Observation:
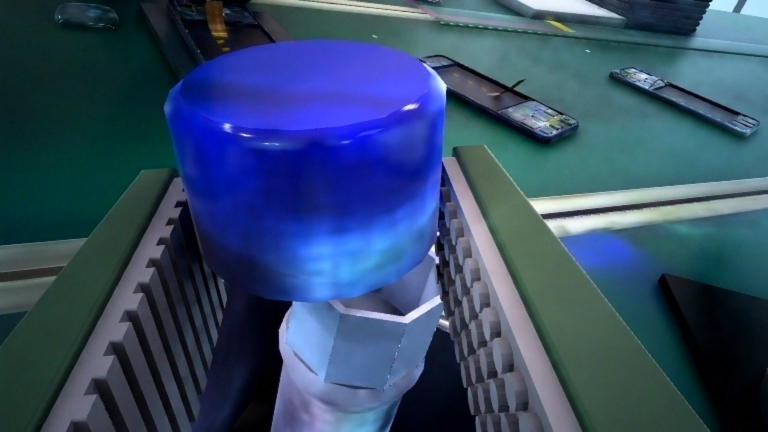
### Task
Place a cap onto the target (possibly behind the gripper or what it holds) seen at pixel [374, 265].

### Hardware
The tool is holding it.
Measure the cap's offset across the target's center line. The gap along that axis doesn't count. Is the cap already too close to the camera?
Yes

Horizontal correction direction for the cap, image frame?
right

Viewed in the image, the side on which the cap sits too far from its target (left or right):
Left

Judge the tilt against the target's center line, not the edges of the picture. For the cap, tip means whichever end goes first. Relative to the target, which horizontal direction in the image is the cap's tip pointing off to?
Right

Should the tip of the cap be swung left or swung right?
It should be swung left.
